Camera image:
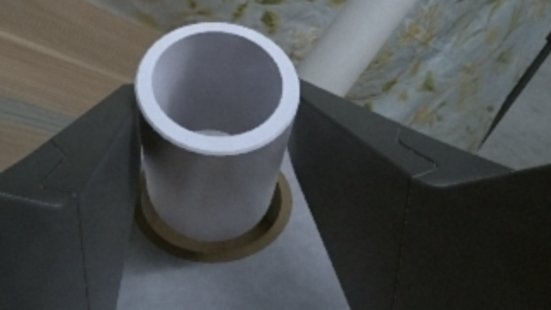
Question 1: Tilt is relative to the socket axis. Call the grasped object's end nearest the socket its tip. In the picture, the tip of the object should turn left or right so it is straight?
right

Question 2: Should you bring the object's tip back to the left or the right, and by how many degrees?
The right, 3°

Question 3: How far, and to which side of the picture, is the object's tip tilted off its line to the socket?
3° to the left

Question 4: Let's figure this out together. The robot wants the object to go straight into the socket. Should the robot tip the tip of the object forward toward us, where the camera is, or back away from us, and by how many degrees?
Forward toward us, 21 degrees.

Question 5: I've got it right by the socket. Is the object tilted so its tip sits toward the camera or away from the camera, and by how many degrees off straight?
Tip away from the camera, 21°

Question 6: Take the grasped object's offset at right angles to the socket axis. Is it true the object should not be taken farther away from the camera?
No
